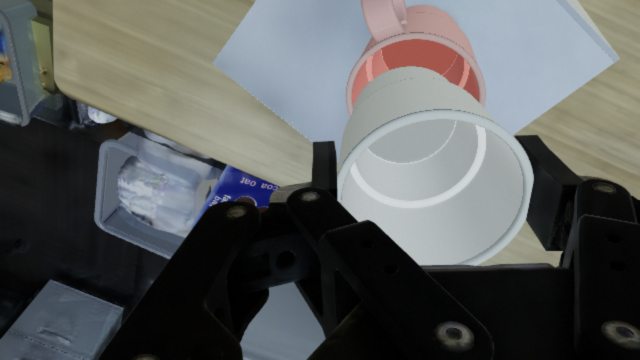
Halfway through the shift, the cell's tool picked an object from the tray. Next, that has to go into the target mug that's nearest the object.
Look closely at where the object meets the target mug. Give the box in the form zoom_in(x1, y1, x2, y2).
zoom_in(260, 0, 530, 270)
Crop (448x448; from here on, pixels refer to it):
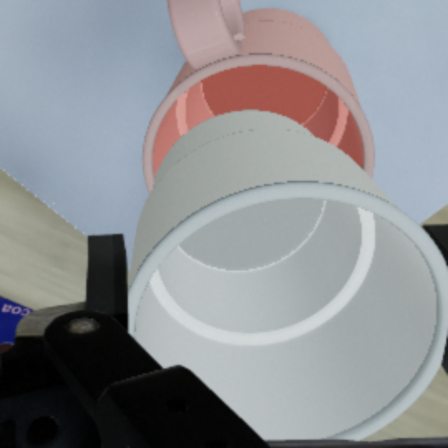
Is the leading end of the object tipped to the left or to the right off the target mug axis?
left
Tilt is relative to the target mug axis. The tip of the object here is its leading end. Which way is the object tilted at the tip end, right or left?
Left
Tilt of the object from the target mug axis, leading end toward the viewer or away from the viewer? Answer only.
away
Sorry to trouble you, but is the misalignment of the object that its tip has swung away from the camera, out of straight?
Yes
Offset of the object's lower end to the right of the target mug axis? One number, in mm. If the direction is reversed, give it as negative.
-2.5
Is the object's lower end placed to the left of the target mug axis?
yes
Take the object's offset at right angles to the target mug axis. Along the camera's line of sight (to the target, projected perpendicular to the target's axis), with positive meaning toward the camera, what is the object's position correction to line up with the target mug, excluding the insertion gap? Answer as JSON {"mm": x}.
{"mm": 0.8}
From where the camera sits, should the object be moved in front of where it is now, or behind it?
in front
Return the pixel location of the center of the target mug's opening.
(254, 167)
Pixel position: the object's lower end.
(241, 196)
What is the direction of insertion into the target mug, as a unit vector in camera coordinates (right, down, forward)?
[0.20, -0.59, 0.78]
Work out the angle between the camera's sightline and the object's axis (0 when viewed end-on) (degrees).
25°
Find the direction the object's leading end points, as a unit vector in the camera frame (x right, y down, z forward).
[0.03, -0.52, 0.86]
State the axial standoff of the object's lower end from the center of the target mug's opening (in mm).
14.6 mm
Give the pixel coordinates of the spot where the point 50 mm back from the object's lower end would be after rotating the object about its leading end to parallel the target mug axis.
(227, 312)
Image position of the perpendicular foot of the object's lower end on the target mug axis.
(251, 194)
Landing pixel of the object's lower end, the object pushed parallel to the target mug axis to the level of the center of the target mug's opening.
(244, 169)
